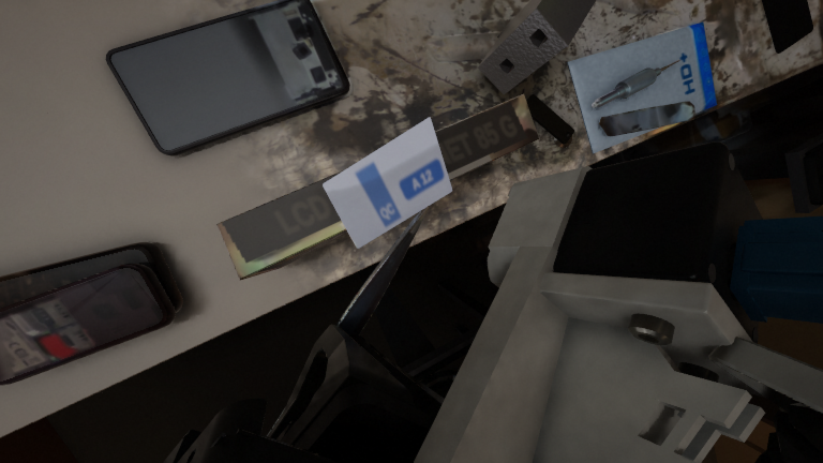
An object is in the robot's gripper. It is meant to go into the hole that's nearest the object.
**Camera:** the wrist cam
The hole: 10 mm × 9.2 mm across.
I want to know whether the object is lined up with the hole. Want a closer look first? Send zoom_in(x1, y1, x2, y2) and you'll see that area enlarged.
zoom_in(330, 0, 630, 300)
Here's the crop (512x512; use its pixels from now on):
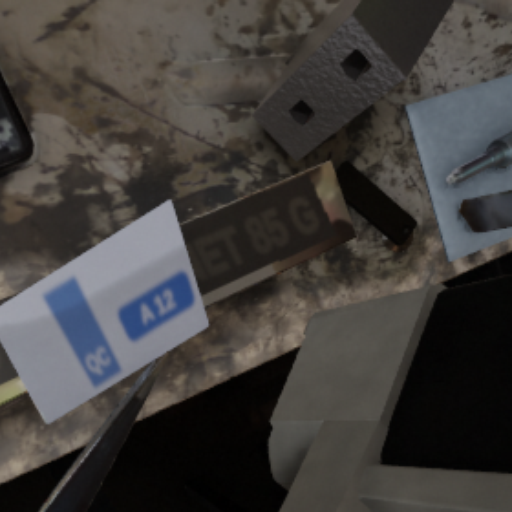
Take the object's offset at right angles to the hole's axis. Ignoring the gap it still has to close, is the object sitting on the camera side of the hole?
No
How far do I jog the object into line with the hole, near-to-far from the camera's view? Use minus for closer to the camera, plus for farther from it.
-6 mm
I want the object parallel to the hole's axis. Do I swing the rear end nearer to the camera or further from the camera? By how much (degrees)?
nearer, 4°
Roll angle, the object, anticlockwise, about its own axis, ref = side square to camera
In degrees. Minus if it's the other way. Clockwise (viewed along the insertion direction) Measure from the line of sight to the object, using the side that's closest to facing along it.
-17
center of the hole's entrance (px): (355, 65)
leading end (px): (164, 352)
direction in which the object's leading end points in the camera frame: [0.52, -0.82, 0.24]
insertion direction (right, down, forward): [0.53, -0.80, 0.30]
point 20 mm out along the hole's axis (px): (333, 98)
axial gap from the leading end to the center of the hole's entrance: 141 mm
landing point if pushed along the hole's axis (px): (345, 78)
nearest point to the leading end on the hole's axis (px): (169, 346)
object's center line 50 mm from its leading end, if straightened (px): (75, 485)
